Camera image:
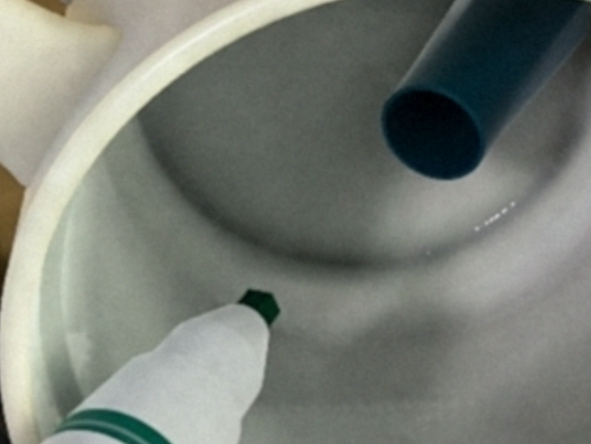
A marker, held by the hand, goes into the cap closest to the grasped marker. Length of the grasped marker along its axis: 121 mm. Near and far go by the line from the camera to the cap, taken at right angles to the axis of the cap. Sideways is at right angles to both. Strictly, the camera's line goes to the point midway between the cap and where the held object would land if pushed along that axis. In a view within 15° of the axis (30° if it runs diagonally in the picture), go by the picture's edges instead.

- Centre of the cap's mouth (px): [432, 133]
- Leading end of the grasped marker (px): [262, 295]
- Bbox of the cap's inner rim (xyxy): [385, 90, 479, 175]
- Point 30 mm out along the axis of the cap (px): [329, 270]
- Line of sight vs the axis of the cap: 41 deg
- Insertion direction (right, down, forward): [0.51, -0.61, 0.60]
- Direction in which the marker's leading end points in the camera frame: [0.47, -0.54, 0.70]
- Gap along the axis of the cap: 34.6 mm
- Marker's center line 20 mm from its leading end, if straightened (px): [181, 400]
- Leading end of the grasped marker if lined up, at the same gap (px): [311, 293]
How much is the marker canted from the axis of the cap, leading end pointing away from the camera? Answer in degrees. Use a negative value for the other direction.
8
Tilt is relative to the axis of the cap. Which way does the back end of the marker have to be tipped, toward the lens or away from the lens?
Away from the lens
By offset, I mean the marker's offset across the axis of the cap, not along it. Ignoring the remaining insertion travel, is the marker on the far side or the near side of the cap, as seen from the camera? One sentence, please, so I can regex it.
It is on the far side.
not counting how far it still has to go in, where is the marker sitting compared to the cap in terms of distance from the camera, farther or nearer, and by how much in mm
farther, 5.6 mm
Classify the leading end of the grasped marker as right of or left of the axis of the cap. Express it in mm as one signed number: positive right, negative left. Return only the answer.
-4.4
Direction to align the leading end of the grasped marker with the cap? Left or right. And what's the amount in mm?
4.4 mm right
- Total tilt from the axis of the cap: 8 deg
